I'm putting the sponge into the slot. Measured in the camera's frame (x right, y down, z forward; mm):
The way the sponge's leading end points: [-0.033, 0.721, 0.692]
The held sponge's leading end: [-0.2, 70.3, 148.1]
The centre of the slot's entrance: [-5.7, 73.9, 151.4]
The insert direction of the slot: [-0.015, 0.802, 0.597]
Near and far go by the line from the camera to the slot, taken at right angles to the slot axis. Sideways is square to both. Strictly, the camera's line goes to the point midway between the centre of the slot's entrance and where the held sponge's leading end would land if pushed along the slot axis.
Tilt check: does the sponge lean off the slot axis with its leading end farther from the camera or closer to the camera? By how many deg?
Farther, 7°

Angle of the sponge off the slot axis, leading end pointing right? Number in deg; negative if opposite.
-1

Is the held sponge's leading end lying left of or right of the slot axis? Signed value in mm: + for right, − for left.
5.4
